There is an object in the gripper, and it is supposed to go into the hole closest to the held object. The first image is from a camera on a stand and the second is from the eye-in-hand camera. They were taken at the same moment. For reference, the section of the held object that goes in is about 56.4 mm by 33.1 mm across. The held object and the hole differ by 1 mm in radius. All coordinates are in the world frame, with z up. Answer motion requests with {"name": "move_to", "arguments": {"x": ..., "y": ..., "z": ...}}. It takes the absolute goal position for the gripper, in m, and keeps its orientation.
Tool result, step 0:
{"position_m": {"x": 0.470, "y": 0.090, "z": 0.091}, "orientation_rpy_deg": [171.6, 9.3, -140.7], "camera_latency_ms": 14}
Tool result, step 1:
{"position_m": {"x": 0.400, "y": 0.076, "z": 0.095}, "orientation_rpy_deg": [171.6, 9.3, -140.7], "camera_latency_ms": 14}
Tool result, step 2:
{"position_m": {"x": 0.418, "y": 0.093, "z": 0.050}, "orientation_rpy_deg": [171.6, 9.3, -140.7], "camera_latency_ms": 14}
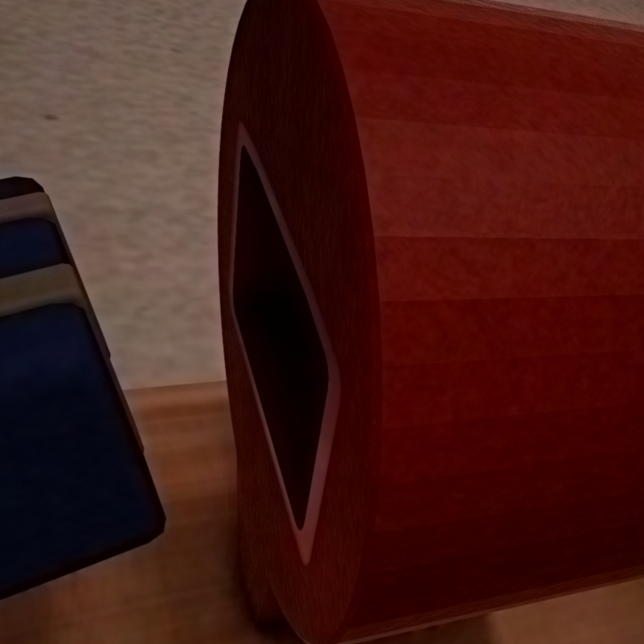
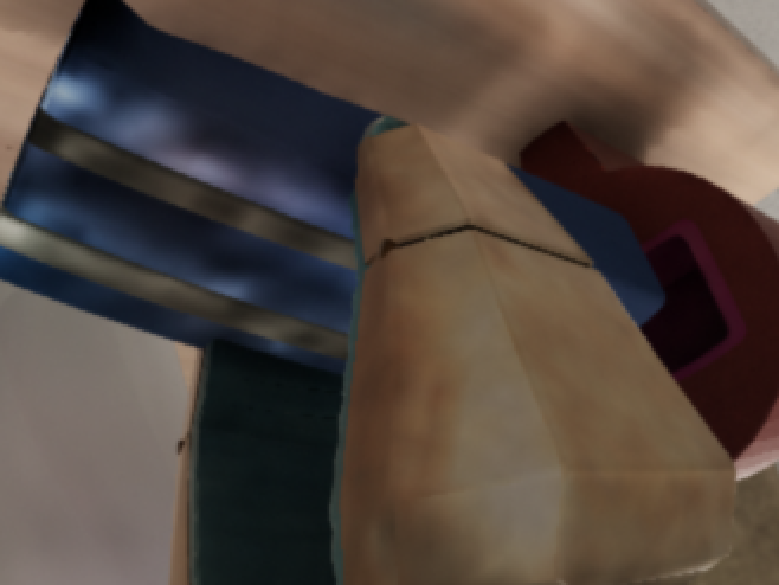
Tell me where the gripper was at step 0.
{"x": 0.470, "y": 0.090, "z": 0.091}
